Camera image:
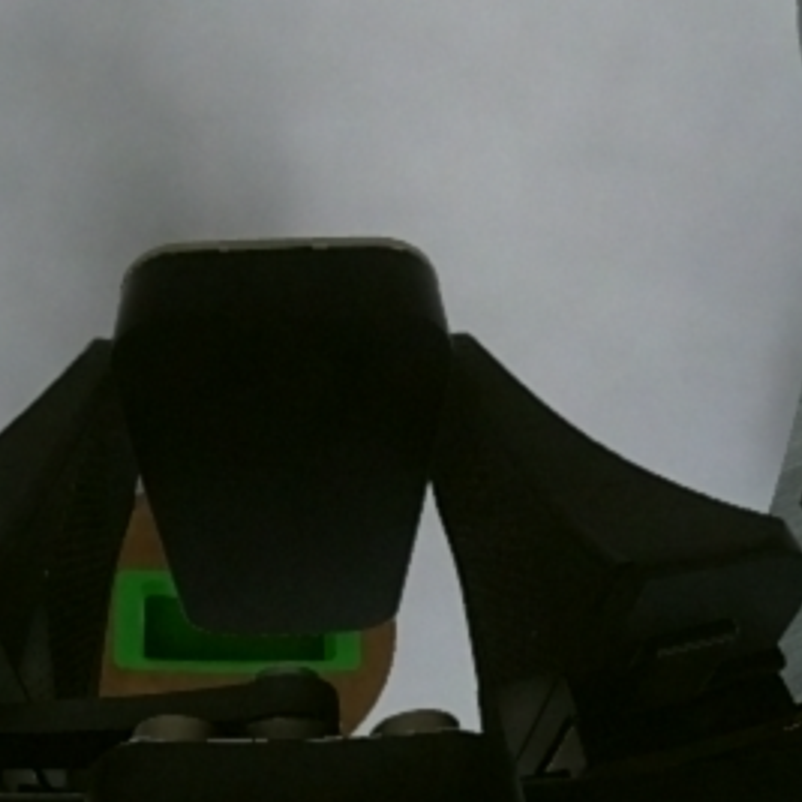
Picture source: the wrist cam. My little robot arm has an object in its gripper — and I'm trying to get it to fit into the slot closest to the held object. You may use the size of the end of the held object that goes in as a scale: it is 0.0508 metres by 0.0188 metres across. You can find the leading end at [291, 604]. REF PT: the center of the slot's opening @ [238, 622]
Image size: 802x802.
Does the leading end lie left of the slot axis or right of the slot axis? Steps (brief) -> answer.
Leading end at [291, 604], slot at [238, 622]
Gap along the axis ≈ 28.1 mm
Pushed straight in, it lands at [279, 623]
Its miss has a component of 41.1 px right
Scale that way ≈ 3.54 px/mm
Offset = 41.1 / 3.54 = 11.6 mm
Answer: right
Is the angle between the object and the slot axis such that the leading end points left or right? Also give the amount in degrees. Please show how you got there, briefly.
Leading end at [291, 604]
50 mm back along its center line: [287, 503]
If it were straight, that would be at [323, 551]
The difference has a component of 34.1 px left
At about 5.11 px/mm, that's 34.1 / 5.11 = 6.7 mm
Its rear end leans asin(6.7 / 50) = 8° that way, so its leading end points right
Answer: right, 8°
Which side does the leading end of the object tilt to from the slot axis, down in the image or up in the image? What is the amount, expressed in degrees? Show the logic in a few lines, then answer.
Leading end at [291, 604]
50 mm back along its center line: [287, 503]
If it were straight, that would be at [323, 551]
The difference has a component of 49.2 px up in the image
At about 4.76 px/mm, that's 49.2 / 4.76 = 10.3 mm
Its rear end leans asin(10.3 / 50) = 12° that way, so its leading end points down in the image
Answer: down, 12°
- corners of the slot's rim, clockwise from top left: [140, 580], [333, 583], [337, 660], [137, 658]
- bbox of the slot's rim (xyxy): [137, 580, 337, 660]
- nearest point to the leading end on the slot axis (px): [244, 602]
